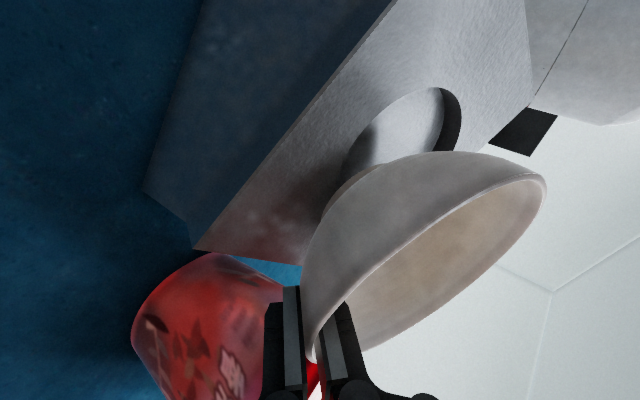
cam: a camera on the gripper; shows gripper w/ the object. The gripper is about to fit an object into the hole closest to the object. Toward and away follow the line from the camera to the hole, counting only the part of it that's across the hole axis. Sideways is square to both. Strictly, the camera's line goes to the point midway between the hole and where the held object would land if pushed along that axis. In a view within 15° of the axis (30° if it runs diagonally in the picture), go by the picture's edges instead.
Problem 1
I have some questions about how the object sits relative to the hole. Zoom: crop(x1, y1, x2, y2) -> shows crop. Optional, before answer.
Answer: crop(220, 0, 590, 370)
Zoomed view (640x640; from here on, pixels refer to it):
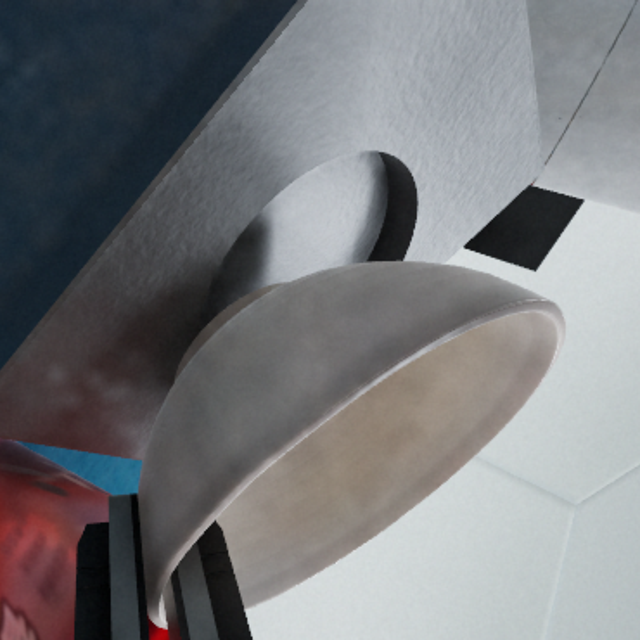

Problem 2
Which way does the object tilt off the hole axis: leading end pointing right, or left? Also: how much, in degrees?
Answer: 0°

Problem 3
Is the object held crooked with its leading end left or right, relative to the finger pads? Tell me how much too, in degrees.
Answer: 19° left

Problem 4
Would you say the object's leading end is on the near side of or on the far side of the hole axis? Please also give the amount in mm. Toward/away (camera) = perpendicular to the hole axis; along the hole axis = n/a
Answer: 1.9 mm to the far side

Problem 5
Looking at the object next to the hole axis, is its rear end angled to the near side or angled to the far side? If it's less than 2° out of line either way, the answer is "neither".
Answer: neither
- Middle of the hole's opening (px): (312, 282)
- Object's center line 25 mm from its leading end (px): (298, 413)
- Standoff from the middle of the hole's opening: 3.5 mm
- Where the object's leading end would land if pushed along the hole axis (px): (244, 348)
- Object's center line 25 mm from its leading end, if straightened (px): (297, 413)
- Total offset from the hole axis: 29.0 mm
